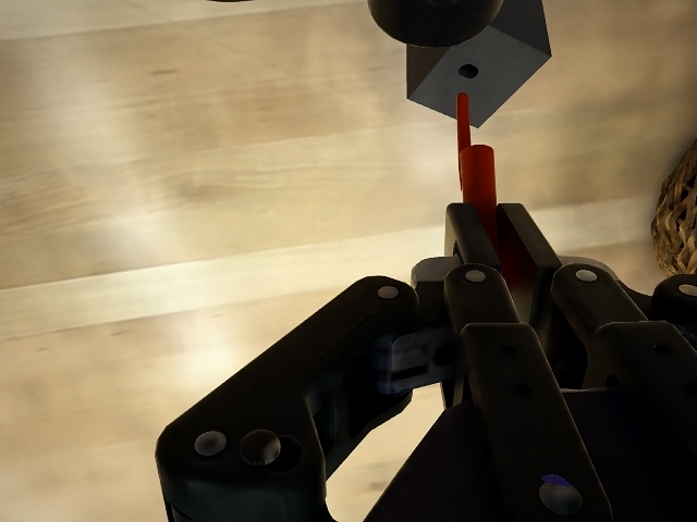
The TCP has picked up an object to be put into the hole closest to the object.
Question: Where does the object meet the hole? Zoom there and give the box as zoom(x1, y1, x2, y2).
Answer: zoom(400, 20, 540, 160)
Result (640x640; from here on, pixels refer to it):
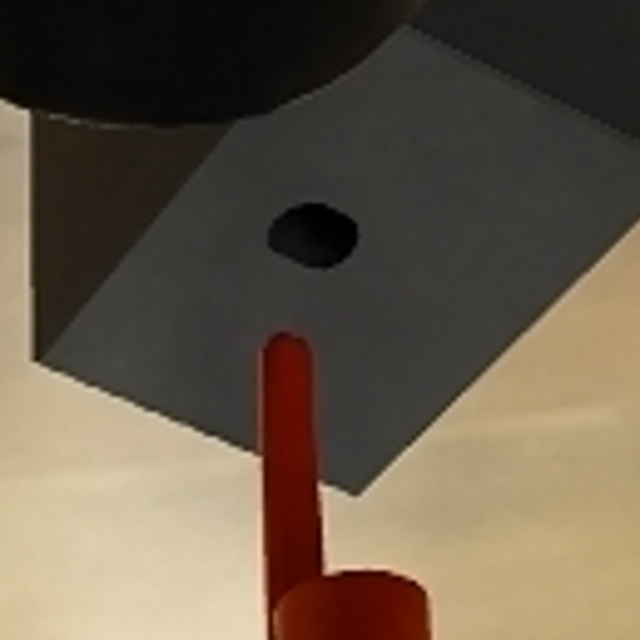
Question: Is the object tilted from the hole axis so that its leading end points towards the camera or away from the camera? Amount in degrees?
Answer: 11° towards
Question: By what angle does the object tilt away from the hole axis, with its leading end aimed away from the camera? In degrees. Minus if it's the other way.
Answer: -11
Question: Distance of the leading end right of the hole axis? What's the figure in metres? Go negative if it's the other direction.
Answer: -0.0024
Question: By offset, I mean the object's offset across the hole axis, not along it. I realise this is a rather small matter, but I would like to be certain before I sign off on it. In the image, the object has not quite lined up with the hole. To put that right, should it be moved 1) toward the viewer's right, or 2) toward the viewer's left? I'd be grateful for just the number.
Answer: 1
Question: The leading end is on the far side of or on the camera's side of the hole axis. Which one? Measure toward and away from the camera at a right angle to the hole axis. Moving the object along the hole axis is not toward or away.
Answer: far side
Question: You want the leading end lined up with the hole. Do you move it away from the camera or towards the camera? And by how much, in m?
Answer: 0.0028 m towards
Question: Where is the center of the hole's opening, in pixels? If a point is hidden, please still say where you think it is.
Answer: (314, 235)
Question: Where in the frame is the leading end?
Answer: (285, 338)
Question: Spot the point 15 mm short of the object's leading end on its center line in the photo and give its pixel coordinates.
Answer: (295, 534)
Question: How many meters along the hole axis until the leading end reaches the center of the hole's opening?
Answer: 0.0063 m
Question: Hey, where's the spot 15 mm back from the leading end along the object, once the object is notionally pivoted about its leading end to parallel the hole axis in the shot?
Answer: (297, 507)
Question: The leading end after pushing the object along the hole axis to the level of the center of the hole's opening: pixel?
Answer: (280, 271)
